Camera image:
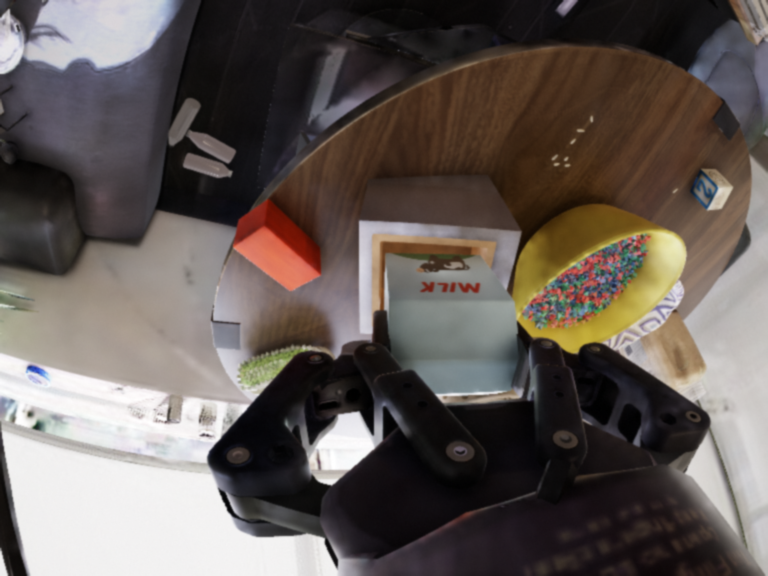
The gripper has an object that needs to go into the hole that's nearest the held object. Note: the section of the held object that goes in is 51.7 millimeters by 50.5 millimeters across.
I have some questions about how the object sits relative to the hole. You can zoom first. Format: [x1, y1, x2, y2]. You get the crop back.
[270, 200, 560, 490]
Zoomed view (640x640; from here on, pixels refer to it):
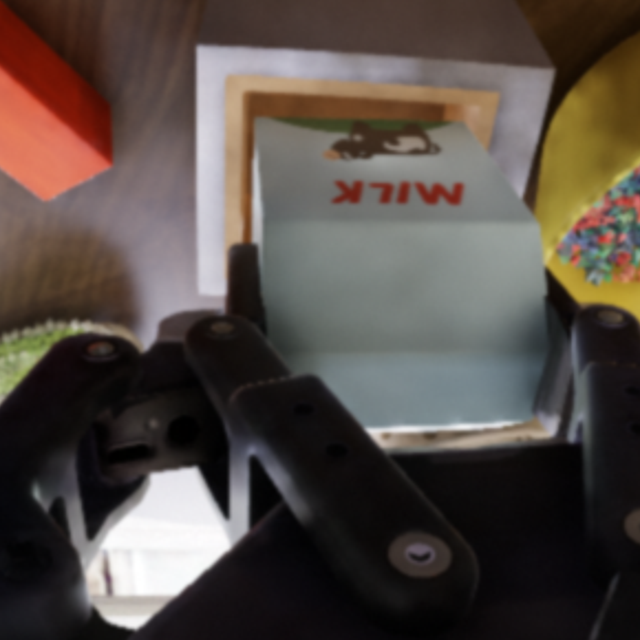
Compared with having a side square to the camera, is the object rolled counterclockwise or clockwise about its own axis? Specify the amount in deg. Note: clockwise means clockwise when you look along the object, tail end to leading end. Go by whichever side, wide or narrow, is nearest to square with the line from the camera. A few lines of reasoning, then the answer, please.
Across its leading end, its midline runs from [252, 211] to [453, 212]
Square to the camera, that would run from [257, 241] to [452, 183]
So it's rolled about 19° clockwise
Answer: Clockwise, 19°
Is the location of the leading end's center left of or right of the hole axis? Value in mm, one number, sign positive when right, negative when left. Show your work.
Leading end at [354, 212], hole at [352, 193]
Gap along the axis ≈ 6.7 mm
Pushed straight in, it lands at [353, 196]
Its miss has a component of 0.5 px right
Scale that way ≈ 3.89 px/mm
Offset = 0.5 / 3.89 = 0.1 mm
Answer: 0.1
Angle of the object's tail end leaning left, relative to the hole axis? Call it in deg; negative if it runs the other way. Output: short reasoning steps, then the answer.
Leading end at [354, 212]
50 mm back along its center line: [388, 327]
If it were straight, that would be at [367, 363]
The difference has a component of 22.9 px right
At about 4.99 px/mm, that's 22.9 / 4.99 = 4.6 mm
Its tail end leans asin(4.6 / 50) = 5° that way, so its leading end points left
Answer: -5
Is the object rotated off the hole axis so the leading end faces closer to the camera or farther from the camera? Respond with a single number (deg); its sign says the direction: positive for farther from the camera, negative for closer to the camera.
10
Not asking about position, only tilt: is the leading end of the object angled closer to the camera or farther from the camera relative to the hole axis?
Farther
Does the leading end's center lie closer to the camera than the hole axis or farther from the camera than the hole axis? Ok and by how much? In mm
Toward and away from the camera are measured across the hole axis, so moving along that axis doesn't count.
Farther, 1.0 mm
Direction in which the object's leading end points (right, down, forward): [-0.02, -0.43, 0.90]
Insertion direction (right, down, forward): [0.05, -0.60, 0.80]
